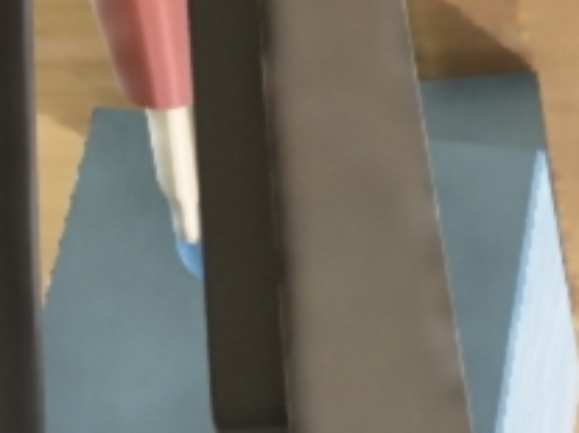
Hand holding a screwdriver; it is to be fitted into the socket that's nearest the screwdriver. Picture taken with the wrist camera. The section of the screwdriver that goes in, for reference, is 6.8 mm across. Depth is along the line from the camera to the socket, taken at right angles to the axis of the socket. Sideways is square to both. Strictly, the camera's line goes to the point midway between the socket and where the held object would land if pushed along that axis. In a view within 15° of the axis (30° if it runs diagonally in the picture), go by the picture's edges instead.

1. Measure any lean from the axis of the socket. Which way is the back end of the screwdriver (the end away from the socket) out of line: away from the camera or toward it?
Away from the camera
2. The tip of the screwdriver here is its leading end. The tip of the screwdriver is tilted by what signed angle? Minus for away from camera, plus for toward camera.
+7°
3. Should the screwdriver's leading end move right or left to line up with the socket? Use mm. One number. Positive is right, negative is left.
3.3
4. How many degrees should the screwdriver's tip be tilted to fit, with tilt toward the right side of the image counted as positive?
9°
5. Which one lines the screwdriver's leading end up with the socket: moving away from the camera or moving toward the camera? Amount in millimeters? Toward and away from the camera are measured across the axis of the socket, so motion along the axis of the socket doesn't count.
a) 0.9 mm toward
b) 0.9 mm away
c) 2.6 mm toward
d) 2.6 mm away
d
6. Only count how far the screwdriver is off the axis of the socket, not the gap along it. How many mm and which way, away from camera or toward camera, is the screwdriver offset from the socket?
2.6 mm toward the camera.
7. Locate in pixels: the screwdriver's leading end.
(193, 246)
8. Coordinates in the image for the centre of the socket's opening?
(236, 229)
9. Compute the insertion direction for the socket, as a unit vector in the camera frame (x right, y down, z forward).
[0.15, 0.57, 0.81]
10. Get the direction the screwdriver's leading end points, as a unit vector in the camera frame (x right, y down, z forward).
[0.06, 0.71, 0.70]
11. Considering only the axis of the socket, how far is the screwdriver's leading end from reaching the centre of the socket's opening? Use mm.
5.2 mm
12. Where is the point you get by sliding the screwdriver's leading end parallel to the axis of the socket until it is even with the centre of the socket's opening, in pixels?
(207, 277)
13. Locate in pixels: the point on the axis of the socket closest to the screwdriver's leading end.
(224, 197)
